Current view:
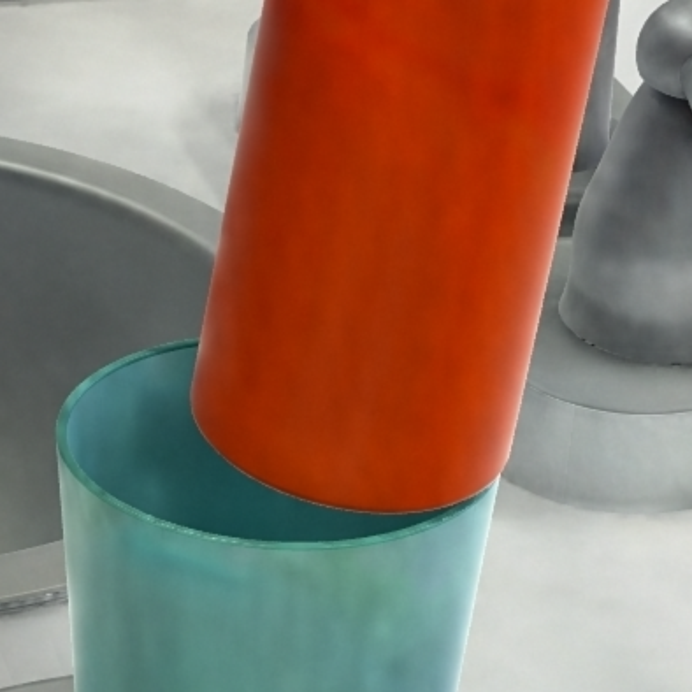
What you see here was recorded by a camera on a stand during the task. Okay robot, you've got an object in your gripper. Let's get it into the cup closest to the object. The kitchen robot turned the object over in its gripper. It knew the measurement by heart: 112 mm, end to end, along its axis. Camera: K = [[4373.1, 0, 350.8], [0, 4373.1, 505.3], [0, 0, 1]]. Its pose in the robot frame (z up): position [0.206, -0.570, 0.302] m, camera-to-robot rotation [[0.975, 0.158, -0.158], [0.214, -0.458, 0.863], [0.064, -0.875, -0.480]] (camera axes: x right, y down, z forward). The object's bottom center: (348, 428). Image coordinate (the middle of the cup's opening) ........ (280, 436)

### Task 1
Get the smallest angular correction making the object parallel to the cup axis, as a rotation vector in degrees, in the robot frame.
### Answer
[-2, -7, 0]
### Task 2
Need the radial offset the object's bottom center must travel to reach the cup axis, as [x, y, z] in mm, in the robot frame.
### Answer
[-7.6, 0.8, 0.0]
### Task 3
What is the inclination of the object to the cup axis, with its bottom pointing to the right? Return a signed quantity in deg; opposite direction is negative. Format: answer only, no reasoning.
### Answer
-6
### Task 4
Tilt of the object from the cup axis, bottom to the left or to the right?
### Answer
Left
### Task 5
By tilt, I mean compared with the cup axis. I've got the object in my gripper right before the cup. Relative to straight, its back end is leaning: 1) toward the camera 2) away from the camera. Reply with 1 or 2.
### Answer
1
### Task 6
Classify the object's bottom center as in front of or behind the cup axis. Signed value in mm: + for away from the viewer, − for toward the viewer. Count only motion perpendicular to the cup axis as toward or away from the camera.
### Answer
-2.2
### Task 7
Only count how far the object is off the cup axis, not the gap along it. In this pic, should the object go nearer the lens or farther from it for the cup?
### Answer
Farther
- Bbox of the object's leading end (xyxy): [189, 342, 507, 518]
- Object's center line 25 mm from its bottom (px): (389, 227)
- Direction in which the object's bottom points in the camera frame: [-0.17, 0.83, 0.53]
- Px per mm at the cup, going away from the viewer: 4.3
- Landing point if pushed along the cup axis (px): (347, 450)
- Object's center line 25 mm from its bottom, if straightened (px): (364, 217)
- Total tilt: 7 degrees
